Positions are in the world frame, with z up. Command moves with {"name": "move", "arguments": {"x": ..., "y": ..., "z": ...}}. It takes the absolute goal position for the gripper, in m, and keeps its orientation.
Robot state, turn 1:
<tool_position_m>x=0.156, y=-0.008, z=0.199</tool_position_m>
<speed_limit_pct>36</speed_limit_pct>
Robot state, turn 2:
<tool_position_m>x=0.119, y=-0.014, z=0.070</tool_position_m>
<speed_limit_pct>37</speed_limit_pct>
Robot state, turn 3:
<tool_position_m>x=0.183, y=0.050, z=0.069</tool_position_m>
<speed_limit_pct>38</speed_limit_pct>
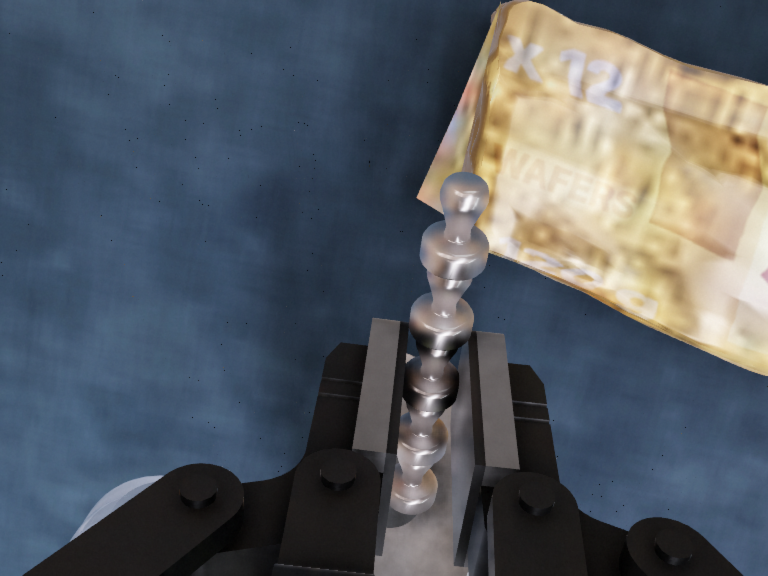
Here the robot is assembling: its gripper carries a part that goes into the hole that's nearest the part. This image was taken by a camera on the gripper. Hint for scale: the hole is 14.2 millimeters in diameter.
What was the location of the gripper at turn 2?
x=0.119, y=-0.014, z=0.070
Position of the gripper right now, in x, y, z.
x=0.183, y=0.050, z=0.069
